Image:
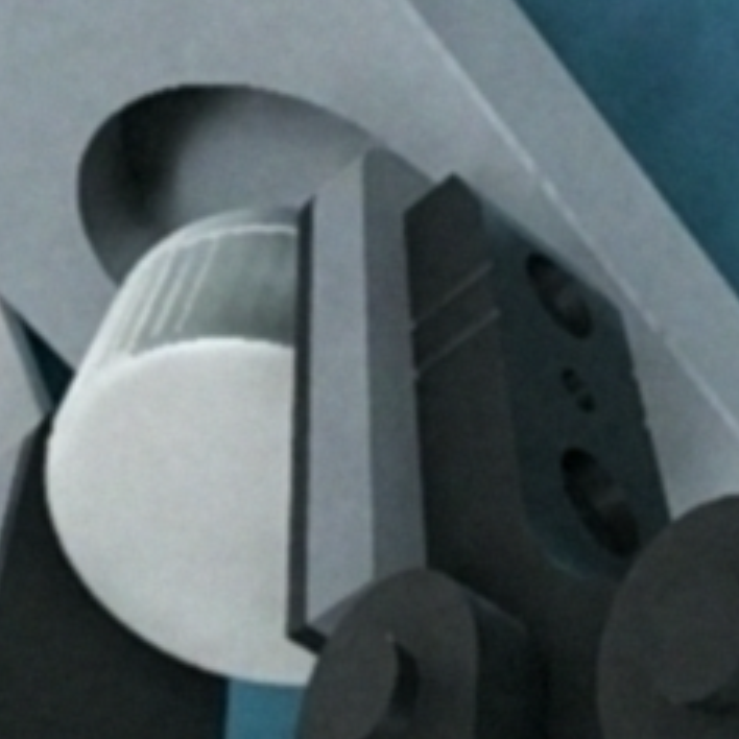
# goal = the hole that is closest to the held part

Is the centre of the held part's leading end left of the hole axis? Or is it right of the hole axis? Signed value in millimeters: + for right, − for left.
6.8
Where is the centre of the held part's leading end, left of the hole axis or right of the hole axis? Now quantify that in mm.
right, 6.8 mm
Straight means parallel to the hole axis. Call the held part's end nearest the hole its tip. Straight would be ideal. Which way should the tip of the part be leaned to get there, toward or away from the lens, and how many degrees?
Toward the lens, 15°
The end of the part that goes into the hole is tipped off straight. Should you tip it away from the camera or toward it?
toward
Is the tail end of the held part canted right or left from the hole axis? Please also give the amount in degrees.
right, 2 deg
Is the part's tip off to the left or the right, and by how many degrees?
The left, 2°
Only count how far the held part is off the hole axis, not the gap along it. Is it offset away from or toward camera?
Toward
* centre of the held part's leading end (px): (298, 378)
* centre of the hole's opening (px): (268, 248)
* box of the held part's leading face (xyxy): [107, 205, 495, 536]
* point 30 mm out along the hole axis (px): (138, 532)
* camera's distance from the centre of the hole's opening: 13.6 cm
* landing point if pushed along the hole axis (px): (348, 251)
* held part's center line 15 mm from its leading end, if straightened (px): (234, 538)
